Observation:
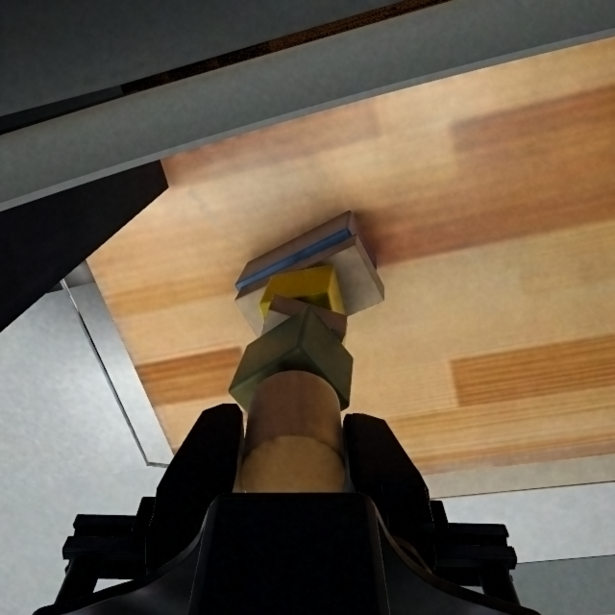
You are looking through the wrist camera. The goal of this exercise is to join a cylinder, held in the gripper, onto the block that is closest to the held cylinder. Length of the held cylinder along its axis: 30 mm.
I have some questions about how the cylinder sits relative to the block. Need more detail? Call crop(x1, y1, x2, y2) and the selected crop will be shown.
crop(130, 240, 410, 520)
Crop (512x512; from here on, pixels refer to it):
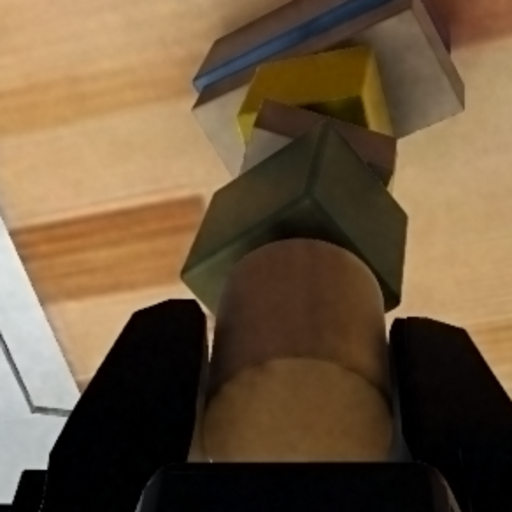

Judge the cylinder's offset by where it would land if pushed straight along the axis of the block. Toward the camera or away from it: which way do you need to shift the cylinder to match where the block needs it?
Away

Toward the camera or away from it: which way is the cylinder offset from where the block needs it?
Toward

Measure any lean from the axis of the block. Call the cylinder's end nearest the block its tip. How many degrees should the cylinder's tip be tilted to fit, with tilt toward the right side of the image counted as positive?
7°
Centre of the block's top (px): (288, 292)
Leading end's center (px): (300, 307)
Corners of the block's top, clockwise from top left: (174, 278), (308, 193), (403, 306), (270, 382)
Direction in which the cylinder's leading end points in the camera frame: [-0.01, -0.45, 0.89]
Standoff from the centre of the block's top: 0.0070 m
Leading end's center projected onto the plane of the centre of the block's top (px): (306, 283)
